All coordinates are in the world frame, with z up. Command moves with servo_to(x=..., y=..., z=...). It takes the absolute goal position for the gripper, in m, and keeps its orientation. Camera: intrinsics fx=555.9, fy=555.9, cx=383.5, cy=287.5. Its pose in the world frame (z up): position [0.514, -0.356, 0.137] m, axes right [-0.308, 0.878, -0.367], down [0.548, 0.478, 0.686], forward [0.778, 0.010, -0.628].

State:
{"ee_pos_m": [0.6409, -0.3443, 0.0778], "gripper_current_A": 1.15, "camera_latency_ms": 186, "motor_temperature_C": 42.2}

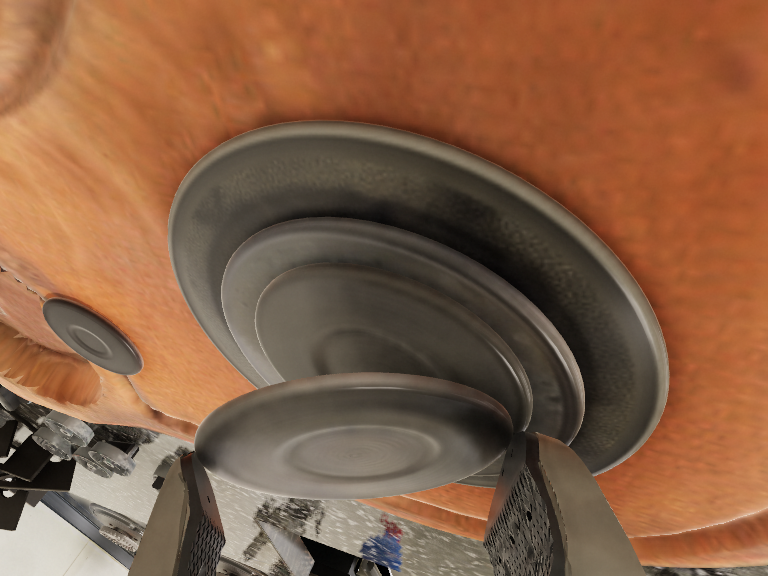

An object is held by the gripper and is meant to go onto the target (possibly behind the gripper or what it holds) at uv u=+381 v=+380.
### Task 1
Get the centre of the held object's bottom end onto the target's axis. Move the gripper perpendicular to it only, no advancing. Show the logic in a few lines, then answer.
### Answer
Now at [0.6409, -0.3443, 0.0778]
Move by [-0.0040, -0.0013, 0.0000]
x: 0.6409 - 0.0040 = 0.6369
y: -0.3443 - 0.0013 = -0.3456
z: 0.0778 + 0.0000 = 0.0778
Answer: servo_to(x=0.6369, y=-0.3456, z=0.0778)
